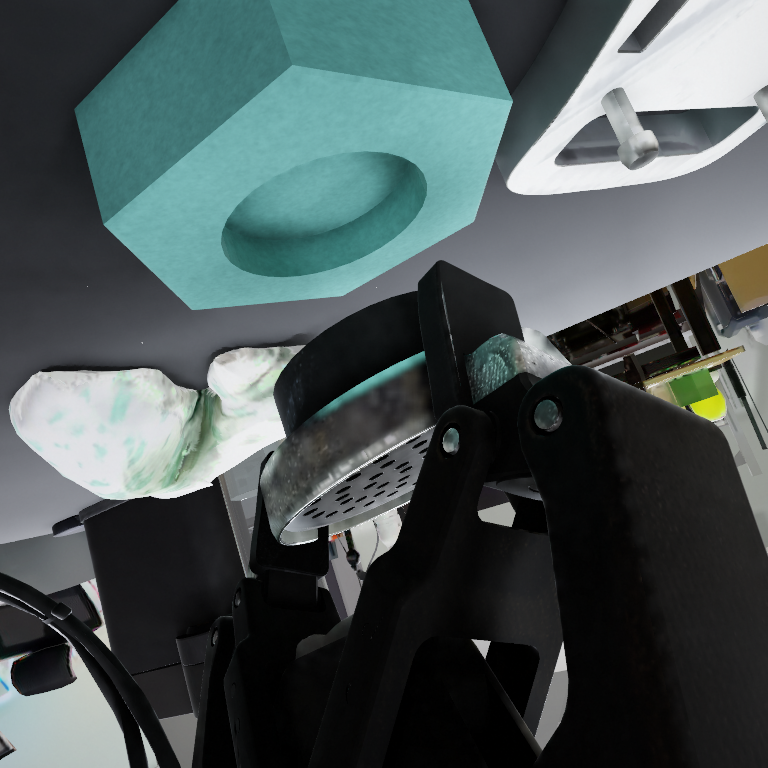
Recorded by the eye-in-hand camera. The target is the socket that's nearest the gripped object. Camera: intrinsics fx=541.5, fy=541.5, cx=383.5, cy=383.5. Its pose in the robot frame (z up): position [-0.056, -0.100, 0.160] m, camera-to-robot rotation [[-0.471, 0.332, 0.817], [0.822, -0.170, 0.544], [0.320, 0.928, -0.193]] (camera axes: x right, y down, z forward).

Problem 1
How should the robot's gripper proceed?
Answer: Tilt the gripped object's back end 9° to the left and 8° away from the viewer, pivoting on its leading end. Move the gripped object 0.0033 m away from the viewer. Then slide it straight in.
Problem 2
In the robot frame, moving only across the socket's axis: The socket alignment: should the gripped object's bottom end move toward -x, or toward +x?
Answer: +x
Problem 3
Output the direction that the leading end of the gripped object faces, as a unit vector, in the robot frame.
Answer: [0.21, -0.05, -0.98]
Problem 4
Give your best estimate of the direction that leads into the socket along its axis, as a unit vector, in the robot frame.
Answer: [0.00, 0.00, -1.00]
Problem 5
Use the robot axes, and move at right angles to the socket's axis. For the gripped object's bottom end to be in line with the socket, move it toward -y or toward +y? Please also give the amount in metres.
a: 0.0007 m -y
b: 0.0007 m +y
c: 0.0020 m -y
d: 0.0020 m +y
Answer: d
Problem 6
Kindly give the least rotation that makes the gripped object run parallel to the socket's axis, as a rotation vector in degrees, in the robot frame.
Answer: [3, 12, 0]
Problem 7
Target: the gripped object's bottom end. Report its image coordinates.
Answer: (371, 357)
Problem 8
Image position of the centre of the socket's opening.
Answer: (327, 224)
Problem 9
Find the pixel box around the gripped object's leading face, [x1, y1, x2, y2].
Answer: [272, 286, 464, 413]
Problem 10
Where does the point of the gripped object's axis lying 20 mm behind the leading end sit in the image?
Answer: (403, 414)
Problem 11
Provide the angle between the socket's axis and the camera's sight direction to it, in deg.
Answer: 61
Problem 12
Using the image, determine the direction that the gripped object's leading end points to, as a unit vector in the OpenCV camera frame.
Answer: [-0.45, -0.83, 0.33]
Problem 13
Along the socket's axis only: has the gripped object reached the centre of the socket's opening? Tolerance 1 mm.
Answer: no
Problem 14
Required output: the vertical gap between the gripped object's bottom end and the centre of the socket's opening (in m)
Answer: 0.0464
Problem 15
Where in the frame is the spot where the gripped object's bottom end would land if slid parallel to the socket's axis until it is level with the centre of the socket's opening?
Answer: (324, 219)
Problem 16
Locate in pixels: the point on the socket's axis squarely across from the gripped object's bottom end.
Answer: (373, 359)
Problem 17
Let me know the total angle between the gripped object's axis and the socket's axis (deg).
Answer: 12
